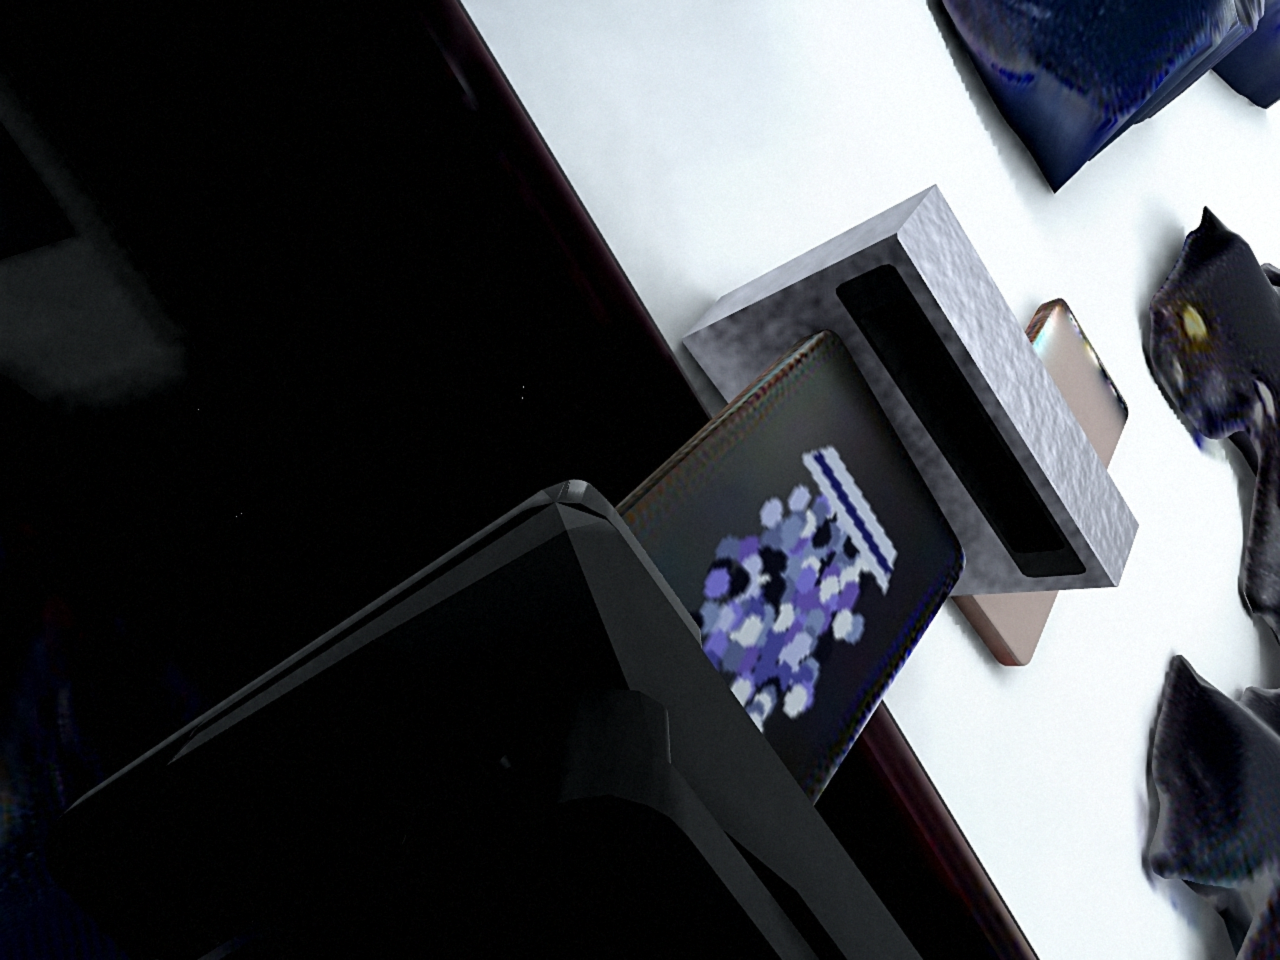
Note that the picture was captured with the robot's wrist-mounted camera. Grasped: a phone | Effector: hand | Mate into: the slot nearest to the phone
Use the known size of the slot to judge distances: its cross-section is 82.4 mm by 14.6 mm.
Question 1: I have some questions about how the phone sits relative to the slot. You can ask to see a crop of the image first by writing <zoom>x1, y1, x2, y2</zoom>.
<zoom>560, 0, 1280, 720</zoom>
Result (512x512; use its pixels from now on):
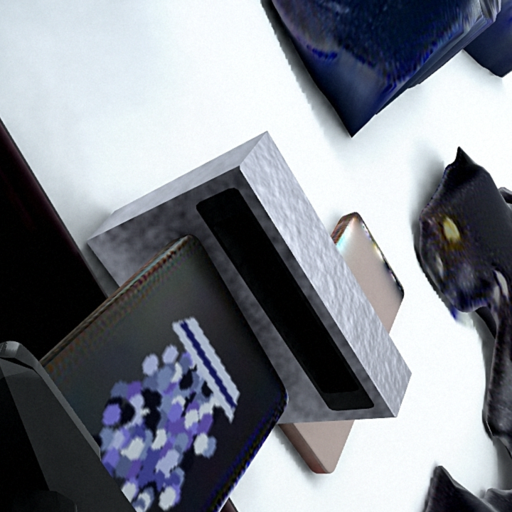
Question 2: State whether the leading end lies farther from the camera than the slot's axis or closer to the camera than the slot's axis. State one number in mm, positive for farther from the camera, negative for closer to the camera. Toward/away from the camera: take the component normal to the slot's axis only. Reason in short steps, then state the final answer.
Leading end at (236, 318), slot at (288, 309)
Gap along the axis ≈ 6.9 mm
Pushed straight in, it lands at (243, 307)
Its miss has a component of 18.1 px farther from the camera
Scale that way ≈ 1.98 px/mm
Offset = 18.1 / 1.98 = 9.1 mm
So: 9.1
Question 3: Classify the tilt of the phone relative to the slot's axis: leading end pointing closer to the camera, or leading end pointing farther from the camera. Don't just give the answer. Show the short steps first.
If it were straight, the phone would be seen about 46° from end-on
It's seen about 43° from end-on
Its rear end leans 46 - 43 = 3° closer to the camera, so its leading end points farther from the camera
So: farther
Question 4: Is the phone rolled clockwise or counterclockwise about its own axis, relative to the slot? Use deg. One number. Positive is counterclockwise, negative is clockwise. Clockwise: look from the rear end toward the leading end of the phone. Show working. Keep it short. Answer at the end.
Across its leading end, its midline runs from (188, 236) to (281, 395)
Matched to the slot, that would run from (188, 235) to (280, 395)
So it's rolled about 1° counterclockwise
So: 1
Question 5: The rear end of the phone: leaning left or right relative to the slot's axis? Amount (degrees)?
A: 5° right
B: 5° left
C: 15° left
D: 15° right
B
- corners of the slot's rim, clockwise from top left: (211, 224), (246, 210), (360, 390), (323, 394)
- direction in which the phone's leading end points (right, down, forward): [0.62, -0.56, 0.56]
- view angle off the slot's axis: 44°
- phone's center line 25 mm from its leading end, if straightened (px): (208, 363)
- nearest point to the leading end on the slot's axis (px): (281, 321)
